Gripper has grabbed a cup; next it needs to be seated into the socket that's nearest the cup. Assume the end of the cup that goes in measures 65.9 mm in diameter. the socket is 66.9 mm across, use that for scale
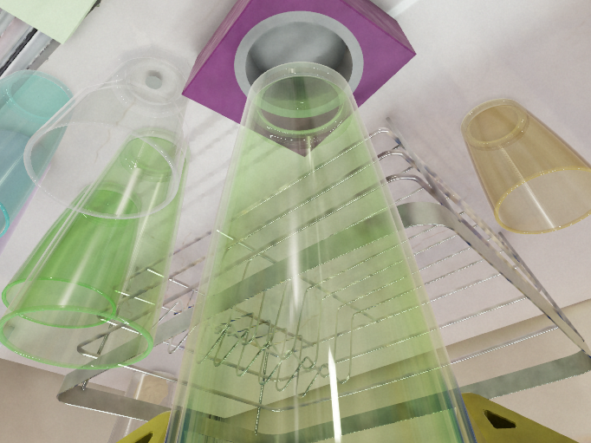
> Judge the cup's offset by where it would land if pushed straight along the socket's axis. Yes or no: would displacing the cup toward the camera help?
Yes
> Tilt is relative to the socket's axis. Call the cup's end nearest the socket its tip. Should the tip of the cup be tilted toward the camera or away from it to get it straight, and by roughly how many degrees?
Away from the camera, 5°
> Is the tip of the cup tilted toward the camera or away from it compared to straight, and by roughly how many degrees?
Toward the camera, 5°
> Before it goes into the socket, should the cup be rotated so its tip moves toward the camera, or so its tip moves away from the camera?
It should be rotated so its tip moves away from the camera.
